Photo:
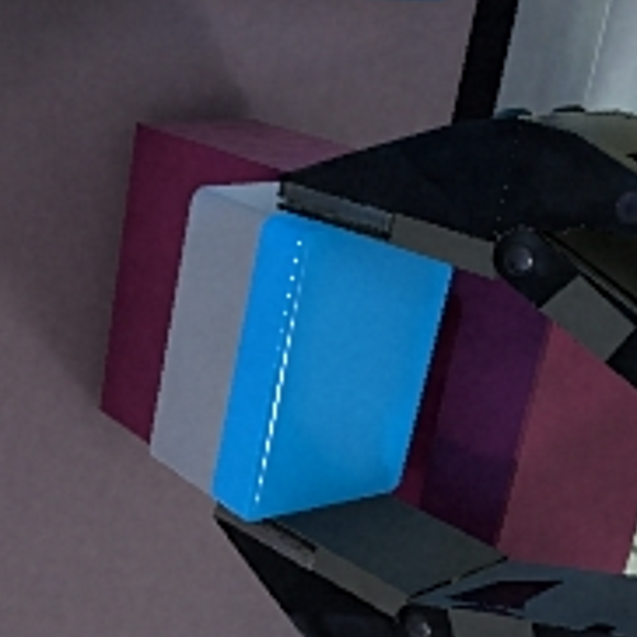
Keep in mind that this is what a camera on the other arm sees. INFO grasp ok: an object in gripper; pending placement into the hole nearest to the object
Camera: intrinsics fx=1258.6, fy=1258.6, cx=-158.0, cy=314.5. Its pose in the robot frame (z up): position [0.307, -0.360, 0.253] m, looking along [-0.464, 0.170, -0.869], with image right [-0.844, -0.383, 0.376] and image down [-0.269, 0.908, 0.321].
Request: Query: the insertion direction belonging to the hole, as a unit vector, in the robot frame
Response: [-0.93, -0.36, 0.00]

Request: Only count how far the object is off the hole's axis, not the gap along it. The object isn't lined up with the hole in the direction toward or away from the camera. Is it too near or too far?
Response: Too near

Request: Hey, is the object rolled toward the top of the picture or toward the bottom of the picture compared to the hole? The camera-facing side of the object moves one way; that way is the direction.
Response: down

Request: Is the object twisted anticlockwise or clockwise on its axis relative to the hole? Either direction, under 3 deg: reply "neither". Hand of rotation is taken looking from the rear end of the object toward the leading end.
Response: neither

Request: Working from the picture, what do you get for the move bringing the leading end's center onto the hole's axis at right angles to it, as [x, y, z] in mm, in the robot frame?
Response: [-6.4, 16.4, -4.8]

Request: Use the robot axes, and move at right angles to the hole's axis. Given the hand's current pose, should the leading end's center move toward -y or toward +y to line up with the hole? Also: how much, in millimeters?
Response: 16.4 mm +y

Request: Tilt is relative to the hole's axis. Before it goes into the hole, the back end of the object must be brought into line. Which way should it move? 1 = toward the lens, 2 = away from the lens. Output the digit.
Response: 2
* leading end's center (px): [373, 332]
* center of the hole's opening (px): [374, 407]
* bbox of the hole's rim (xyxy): [299, 252, 464, 566]
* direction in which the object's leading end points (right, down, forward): [0.90, -0.09, 0.42]
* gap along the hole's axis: 9.3 mm
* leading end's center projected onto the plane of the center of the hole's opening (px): [412, 328]
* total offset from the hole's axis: 18.3 mm
